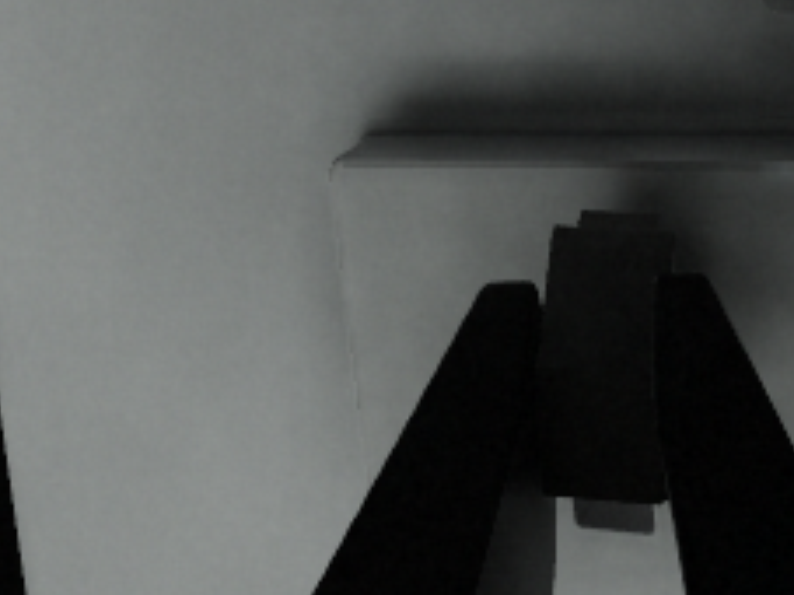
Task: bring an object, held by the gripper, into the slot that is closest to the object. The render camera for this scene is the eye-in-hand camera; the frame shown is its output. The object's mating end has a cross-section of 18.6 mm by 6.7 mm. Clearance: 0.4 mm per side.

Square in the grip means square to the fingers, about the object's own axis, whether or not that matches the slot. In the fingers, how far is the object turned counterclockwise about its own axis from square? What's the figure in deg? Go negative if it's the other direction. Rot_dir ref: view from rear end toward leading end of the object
-6
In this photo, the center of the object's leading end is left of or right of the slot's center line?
Right
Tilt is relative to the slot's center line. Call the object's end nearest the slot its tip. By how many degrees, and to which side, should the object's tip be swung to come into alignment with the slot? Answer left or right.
14 degrees, right
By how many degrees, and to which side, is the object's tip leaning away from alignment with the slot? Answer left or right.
14 degrees, left
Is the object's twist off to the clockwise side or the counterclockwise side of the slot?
clockwise
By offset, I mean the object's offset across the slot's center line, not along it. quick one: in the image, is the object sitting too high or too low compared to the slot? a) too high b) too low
a
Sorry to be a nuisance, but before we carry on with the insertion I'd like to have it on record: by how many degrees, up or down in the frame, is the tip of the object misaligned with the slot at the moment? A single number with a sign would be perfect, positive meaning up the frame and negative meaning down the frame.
-3°
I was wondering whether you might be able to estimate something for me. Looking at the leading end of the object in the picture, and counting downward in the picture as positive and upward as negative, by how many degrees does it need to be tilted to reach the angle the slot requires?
-3°
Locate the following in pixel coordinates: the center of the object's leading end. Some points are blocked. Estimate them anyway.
(619, 316)
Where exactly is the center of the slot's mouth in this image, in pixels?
(603, 427)
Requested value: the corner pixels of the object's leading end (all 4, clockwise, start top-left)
(581, 210), (659, 214), (657, 422), (579, 416)
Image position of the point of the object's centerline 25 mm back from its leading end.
(599, 432)
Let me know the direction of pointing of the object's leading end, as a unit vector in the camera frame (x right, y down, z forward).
[0.19, -0.09, 0.98]
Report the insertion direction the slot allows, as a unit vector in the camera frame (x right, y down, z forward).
[0.43, -0.13, 0.89]
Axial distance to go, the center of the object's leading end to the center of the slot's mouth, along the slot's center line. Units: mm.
3.0 mm
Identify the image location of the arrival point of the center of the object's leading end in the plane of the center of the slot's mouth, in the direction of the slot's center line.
(629, 304)
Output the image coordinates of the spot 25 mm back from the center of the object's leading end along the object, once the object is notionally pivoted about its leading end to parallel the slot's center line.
(517, 437)
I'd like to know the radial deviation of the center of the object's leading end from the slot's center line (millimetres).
12.2 mm
